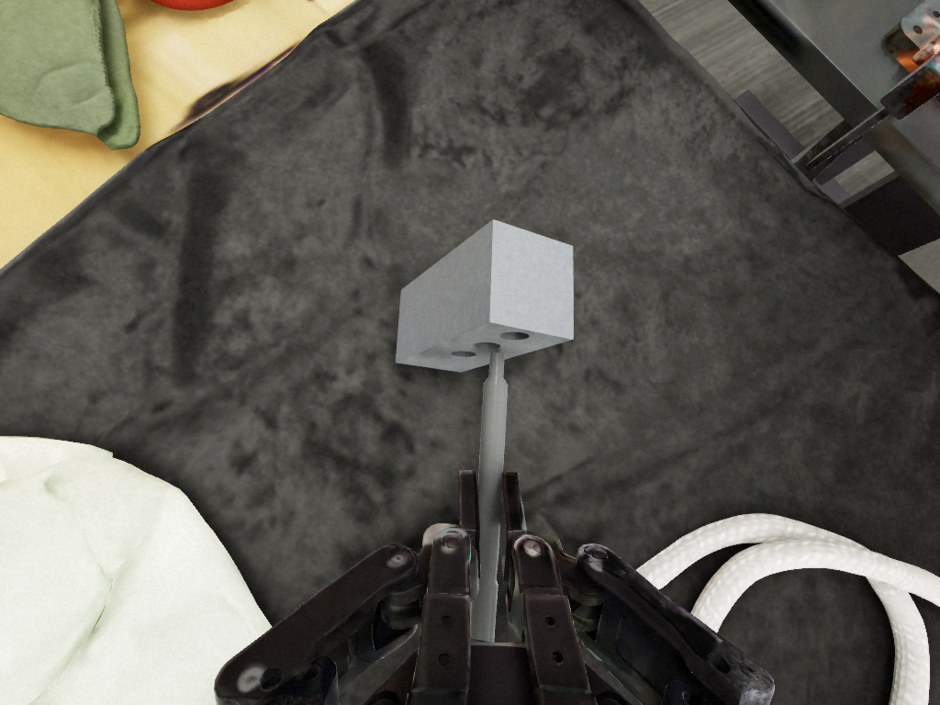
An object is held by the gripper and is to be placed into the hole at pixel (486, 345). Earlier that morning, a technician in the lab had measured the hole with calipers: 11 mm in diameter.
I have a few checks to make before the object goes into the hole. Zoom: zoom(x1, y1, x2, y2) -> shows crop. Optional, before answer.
zoom(430, 320, 540, 430)
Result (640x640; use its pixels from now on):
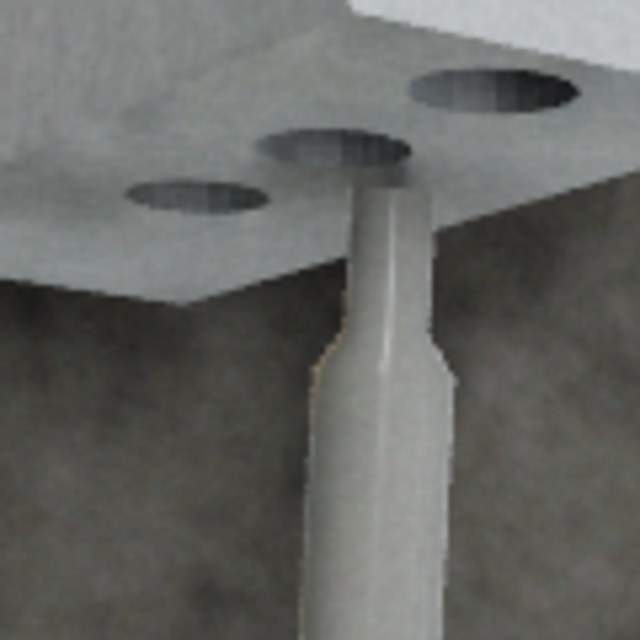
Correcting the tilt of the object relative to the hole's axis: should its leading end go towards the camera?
no
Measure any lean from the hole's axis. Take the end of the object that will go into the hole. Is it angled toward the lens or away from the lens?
Toward the lens
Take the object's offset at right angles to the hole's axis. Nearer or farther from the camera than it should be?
farther
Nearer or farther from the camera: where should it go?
nearer
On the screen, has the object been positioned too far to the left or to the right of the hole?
It has been positioned too far to the right.
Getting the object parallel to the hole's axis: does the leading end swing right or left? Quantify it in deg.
left, 1.4 degrees
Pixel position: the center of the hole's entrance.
(332, 148)
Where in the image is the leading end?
(393, 188)
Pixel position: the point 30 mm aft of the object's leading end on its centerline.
(370, 613)
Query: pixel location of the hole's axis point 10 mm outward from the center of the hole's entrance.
(327, 292)
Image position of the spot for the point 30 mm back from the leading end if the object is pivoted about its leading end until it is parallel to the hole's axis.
(381, 618)
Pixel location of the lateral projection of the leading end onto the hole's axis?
(331, 167)
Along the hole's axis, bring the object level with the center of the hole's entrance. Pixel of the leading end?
(394, 170)
